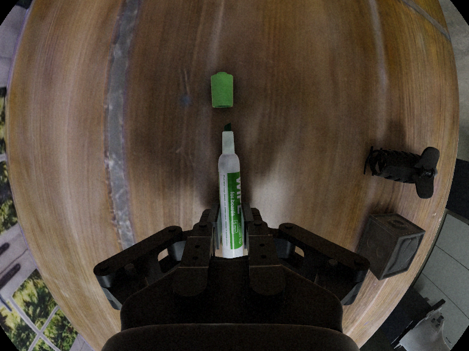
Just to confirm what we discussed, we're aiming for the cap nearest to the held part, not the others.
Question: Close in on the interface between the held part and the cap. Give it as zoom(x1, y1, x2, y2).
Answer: zoom(180, 80, 280, 180)
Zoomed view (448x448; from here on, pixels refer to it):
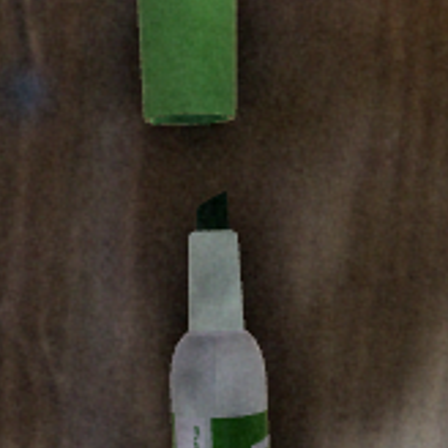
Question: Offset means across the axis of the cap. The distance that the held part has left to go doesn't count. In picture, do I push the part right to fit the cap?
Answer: No
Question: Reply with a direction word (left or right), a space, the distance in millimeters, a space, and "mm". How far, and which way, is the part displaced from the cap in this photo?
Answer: right 4.1 mm
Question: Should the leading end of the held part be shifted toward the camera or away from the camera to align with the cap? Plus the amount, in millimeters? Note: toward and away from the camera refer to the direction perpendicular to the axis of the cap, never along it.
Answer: Hard to tell from this view: probably between 2.0 mm away and 17.0 mm away. I'd look again from closer, or from another side.
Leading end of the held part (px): (216, 191)
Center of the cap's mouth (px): (189, 119)
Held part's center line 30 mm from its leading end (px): (223, 371)
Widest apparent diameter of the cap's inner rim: 79 px
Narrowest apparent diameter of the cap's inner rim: 10 px
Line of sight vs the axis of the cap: 82.5°
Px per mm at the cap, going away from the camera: 0.8
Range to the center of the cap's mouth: 14.9 cm
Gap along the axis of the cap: 13.0 mm
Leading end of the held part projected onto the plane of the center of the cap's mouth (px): (214, 114)
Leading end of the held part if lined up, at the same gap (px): (192, 193)
